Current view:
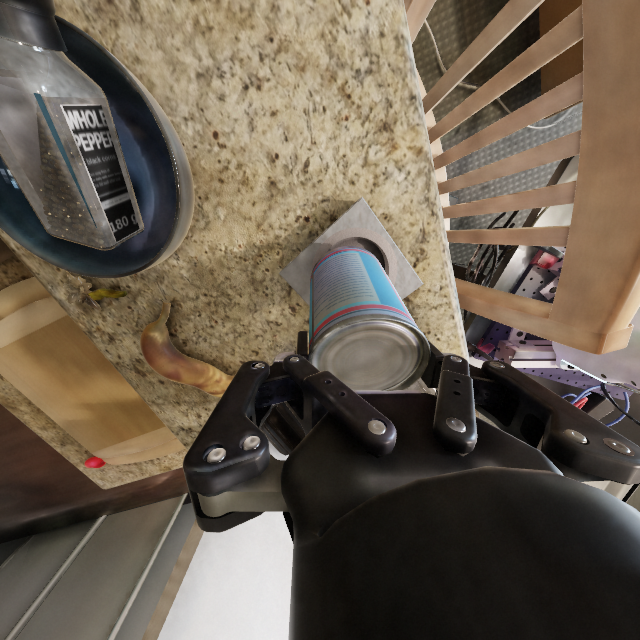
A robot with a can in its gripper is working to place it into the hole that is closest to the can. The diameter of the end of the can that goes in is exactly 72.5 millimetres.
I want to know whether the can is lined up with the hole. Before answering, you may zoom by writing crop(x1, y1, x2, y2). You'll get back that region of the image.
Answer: crop(240, 190, 450, 400)
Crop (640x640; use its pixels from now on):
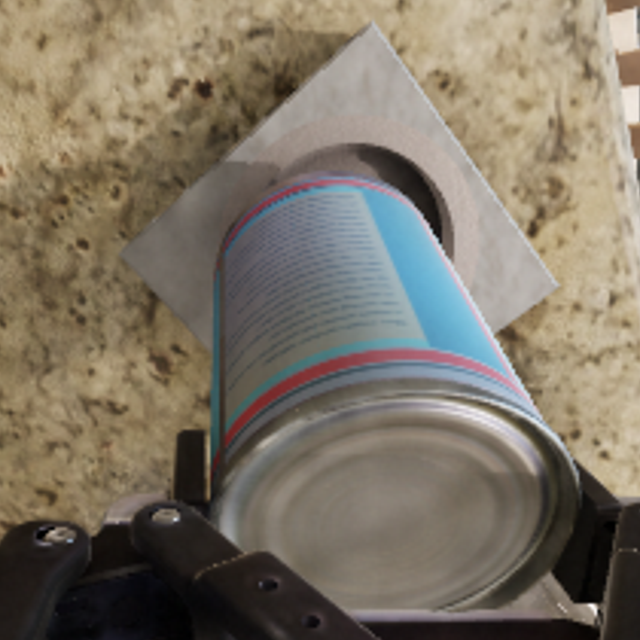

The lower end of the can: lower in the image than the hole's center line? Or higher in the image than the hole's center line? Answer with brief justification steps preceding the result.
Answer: Leading end at (323, 276), hole at (347, 255)
Gap along the axis ≈ 17.4 mm
Pushed straight in, it lands at (319, 266)
Its miss has a component of 11.0 px toward the bottom of the picture
Scale that way ≈ 2.83 px/mm
Offset = 11.0 / 2.83 = 3.9 mm
Answer: lower

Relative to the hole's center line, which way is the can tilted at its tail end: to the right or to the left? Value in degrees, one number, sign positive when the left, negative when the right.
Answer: -2

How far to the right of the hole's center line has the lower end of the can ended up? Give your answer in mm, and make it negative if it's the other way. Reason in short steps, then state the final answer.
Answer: Leading end at (323, 276), hole at (347, 255)
Gap along the axis ≈ 17.4 mm
Pushed straight in, it lands at (319, 266)
Its miss has a component of 27.9 px to the left
Scale that way ≈ 2.84 px/mm
Offset = 27.9 / 2.84 = 9.8 mm
Answer: -9.8

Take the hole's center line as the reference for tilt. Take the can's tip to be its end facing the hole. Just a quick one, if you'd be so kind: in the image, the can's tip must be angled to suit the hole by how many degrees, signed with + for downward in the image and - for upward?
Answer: +15°

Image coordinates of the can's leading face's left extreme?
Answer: (215, 278)

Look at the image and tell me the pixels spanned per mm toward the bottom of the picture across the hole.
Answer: 2.9

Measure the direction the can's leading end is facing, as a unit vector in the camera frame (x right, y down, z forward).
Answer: [-0.03, -0.60, 0.80]

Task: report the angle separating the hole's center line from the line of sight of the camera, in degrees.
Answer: 13 deg

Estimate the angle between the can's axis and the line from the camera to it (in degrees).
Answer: 28 deg

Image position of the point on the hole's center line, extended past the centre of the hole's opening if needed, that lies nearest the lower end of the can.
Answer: (354, 265)

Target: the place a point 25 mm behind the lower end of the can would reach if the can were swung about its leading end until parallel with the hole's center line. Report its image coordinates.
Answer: (331, 295)
